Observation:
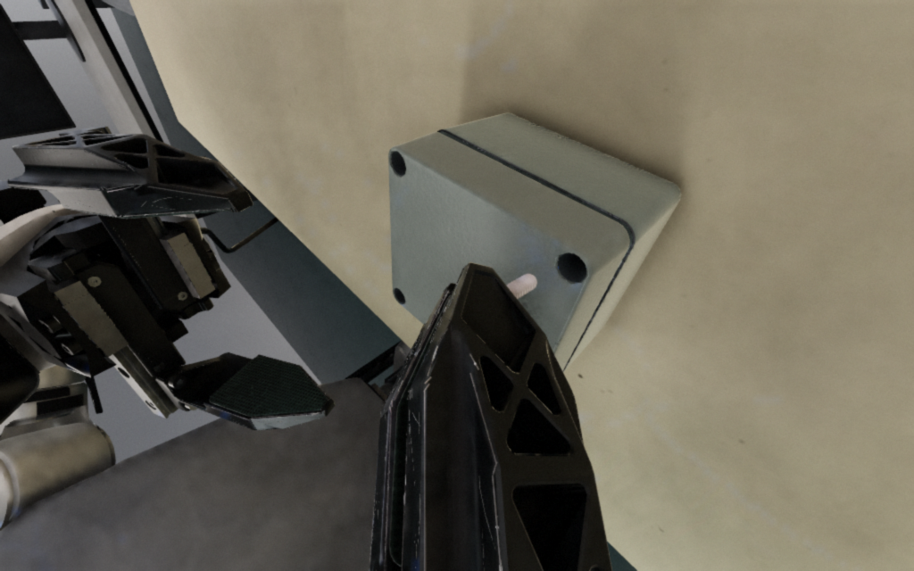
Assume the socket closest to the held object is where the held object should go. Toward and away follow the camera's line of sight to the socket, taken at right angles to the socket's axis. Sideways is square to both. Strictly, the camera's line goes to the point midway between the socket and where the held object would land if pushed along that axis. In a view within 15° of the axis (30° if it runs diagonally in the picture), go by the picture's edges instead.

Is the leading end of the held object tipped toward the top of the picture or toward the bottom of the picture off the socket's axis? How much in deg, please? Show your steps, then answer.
Leading end at (531, 280)
10 mm back along its center line: (504, 296)
If it were straight, that would be at (506, 299)
The difference has a component of 3.6 px toward the top of the picture
At about 4.38 px/mm, that's 3.6 / 4.38 = 0.8 mm
Its rear end leans asin(0.8 / 10) = 5° that way, so its leading end points toward the bottom of the picture
Final answer: down, 5 degrees

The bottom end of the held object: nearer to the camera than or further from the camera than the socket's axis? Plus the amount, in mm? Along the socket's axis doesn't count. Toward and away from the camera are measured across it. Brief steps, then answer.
Leading end at (531, 280), socket at (570, 268)
Gap along the axis ≈ 9.2 mm
Pushed straight in, it lands at (552, 264)
Its miss has a component of 11.4 px further from the camera
Scale that way ≈ 3.06 px/mm
Offset = 11.4 / 3.06 = 3.7 mm
Final answer: further, 3.7 mm

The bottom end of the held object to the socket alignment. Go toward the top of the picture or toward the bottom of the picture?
down
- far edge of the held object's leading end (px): (527, 284)
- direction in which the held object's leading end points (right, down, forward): [0.74, -0.38, 0.55]
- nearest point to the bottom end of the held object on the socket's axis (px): (550, 285)
